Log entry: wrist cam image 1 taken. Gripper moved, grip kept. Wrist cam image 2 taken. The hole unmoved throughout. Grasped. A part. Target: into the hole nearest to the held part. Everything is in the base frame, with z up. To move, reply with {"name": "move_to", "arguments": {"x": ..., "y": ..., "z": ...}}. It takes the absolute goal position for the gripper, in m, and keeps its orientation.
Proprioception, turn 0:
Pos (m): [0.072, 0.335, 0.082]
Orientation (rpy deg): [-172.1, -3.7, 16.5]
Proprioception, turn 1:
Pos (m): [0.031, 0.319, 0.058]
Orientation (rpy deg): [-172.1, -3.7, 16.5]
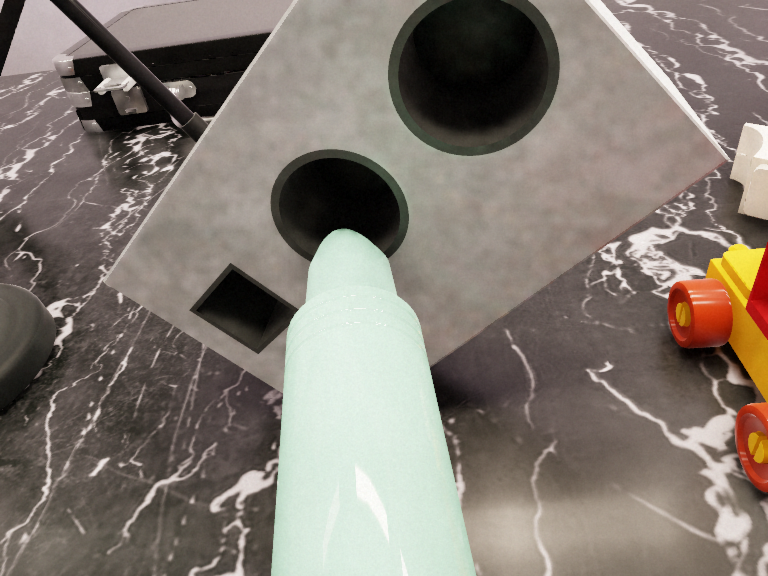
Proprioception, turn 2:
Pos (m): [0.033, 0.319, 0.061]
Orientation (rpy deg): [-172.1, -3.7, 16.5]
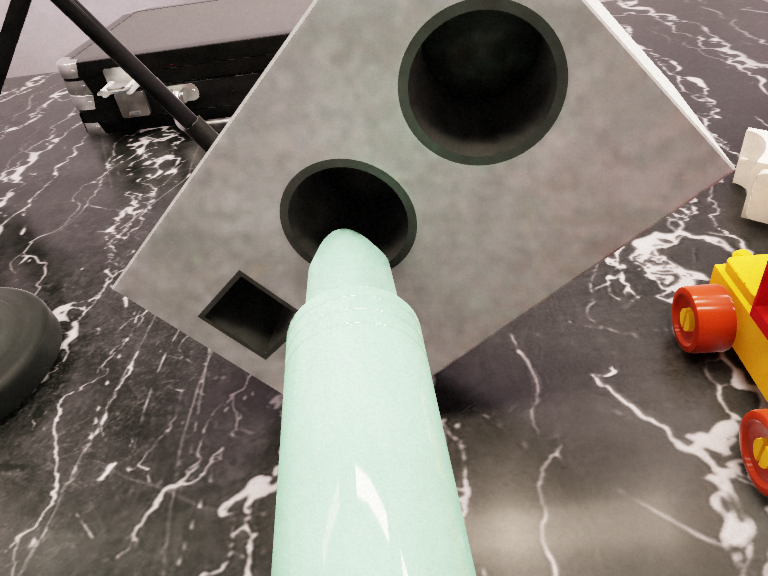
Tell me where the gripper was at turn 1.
[0.031, 0.319, 0.058]

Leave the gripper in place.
{"name": "move_to", "arguments": {"x": 0.033, "y": 0.319, "z": 0.061}}

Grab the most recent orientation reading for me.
[-172.1, -3.7, 16.5]
